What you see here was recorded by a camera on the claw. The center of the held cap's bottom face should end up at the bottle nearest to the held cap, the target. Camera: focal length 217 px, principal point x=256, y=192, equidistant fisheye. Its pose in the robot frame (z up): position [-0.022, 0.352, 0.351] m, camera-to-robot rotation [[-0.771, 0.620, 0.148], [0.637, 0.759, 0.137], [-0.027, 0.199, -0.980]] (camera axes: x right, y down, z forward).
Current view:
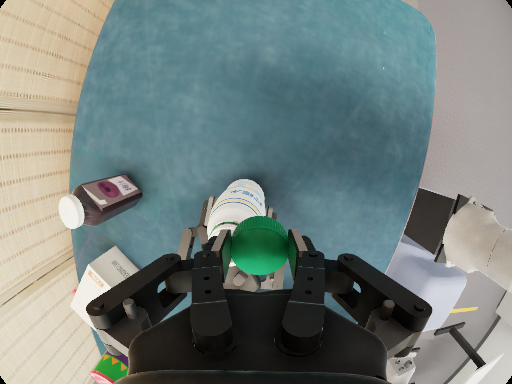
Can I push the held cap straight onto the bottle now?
Not yet. Tilt the held cap's tail end 6° closer to the camera, pivoting on its leading end. Move the held cap 23.7 mm left and 18.2 mm farther from the camera. Then push it straight on.
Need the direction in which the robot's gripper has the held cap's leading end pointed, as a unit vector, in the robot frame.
[-0.07, -0.10, -0.99]
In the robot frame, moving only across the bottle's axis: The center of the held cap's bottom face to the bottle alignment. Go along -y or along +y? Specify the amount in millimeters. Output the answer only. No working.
-y, 6.8 mm
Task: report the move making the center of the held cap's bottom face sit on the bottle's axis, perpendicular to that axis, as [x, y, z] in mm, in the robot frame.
[29.1, -6.8, 0.0]
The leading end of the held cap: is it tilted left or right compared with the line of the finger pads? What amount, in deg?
0°
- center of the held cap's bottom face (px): x=259, y=240
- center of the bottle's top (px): x=227, y=249
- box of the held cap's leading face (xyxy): [231, 215, 287, 263]
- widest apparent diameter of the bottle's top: 41 px
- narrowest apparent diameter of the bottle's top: 36 px
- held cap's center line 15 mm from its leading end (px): x=259, y=251
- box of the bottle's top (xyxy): [207, 230, 247, 266]
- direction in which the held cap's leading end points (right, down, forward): [0.02, -0.31, 0.95]
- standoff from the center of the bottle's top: 10.8 mm
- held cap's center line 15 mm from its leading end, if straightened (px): x=259, y=249
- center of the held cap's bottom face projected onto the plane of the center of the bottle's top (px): x=259, y=235
